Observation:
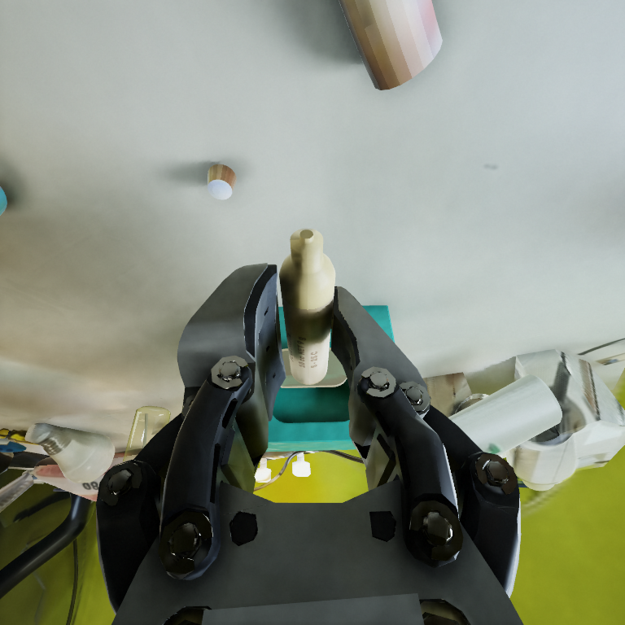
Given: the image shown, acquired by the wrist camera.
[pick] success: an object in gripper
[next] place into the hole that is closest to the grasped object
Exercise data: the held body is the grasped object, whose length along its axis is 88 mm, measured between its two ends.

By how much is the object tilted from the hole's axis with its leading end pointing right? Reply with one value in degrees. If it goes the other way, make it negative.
0
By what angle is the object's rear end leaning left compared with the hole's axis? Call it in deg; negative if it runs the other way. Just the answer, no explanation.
0
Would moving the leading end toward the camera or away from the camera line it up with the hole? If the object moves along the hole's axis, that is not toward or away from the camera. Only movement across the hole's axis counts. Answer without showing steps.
Toward
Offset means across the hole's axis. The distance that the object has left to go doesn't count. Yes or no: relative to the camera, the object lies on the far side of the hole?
Yes
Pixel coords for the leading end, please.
(308, 368)
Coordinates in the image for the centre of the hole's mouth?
(314, 397)
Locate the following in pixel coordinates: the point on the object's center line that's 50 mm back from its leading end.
(307, 311)
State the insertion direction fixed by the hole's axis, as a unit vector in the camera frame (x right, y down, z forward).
[0.00, 0.57, 0.82]
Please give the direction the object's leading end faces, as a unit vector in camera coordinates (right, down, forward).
[0.00, 0.57, 0.82]
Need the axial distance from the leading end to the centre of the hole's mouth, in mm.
1 mm
